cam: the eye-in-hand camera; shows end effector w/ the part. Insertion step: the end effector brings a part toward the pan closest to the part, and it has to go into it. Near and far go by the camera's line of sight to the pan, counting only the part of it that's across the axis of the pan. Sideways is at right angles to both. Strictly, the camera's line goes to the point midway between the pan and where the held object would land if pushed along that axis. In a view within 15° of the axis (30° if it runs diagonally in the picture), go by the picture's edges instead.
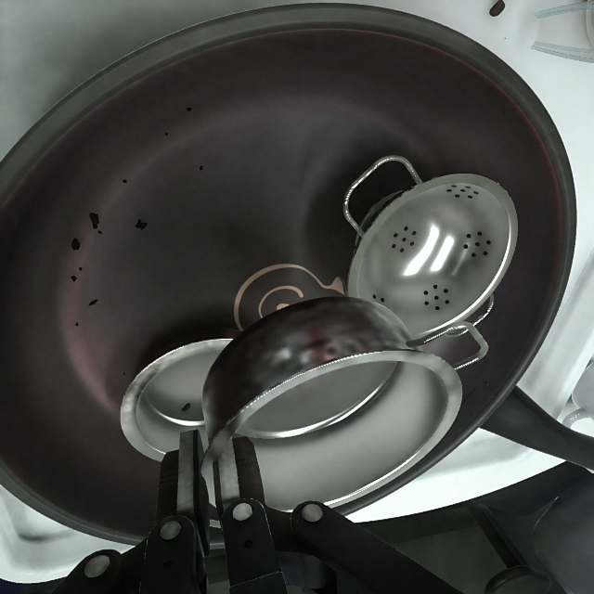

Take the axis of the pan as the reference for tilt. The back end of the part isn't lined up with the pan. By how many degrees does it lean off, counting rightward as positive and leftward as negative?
-3°
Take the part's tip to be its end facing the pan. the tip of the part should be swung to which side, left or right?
left
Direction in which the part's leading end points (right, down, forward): [-0.30, -0.63, 0.72]
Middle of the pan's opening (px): (314, 368)
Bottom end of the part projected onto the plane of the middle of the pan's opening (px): (288, 335)
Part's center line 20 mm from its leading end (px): (323, 411)
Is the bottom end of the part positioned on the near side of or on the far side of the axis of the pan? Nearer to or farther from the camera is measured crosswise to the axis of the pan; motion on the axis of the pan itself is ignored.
Near side
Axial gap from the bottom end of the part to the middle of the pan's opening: 26 mm
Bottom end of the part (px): (307, 373)
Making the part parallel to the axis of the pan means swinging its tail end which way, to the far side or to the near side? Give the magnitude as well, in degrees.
6 degrees to the near side
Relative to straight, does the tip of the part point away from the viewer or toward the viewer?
toward
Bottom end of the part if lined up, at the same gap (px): (333, 405)
